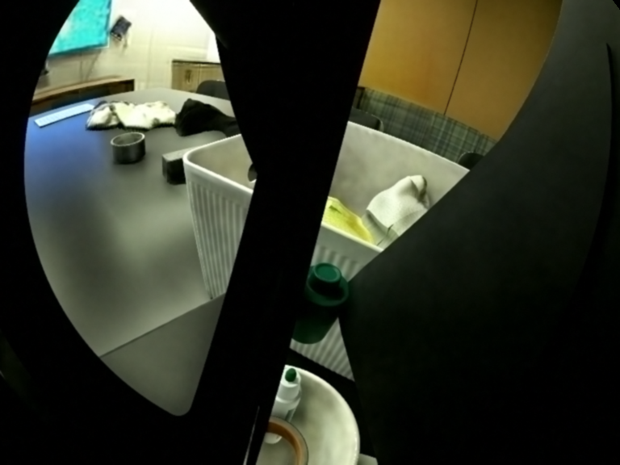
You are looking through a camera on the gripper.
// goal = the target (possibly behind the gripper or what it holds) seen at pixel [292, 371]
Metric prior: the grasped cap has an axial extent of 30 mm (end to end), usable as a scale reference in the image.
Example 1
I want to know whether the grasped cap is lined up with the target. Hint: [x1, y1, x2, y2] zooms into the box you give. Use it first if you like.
[220, 240, 390, 410]
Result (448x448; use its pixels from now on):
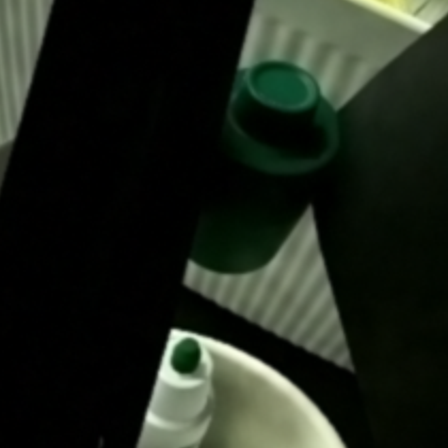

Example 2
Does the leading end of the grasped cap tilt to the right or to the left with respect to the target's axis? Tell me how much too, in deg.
left, 1°

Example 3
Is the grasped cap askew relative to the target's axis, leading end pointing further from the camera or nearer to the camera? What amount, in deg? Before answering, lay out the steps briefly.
If it were straight, the grasped cap would be seen about 35° from end-on
It's seen about 38° from end-on
Its upper end leans 38 - 35 = 3° further from the camera, so its leading end points nearer to the camera
Answer: nearer, 3°

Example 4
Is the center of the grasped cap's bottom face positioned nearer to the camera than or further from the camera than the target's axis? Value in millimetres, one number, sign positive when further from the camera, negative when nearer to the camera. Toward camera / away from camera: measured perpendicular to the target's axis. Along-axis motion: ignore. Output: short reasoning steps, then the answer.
Leading end at [225, 228], target at [190, 345]
Gap along the axis ≈ 30.1 mm
Pushed straight on, it lands at [193, 315]
Its miss has a component of 29.3 px further from the camera
Scale that way ≈ 4.85 px/mm
Offset = 29.3 / 4.85 = 6.0 mm
Answer: 6.0

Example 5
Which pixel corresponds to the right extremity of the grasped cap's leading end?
[280, 248]

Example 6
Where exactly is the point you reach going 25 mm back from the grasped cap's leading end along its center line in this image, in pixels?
[270, 110]

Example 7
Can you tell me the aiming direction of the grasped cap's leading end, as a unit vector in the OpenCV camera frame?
[-0.23, 0.82, 0.53]

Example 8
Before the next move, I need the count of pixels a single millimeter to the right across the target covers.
5.7

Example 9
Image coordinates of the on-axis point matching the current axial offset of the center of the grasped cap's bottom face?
[222, 263]
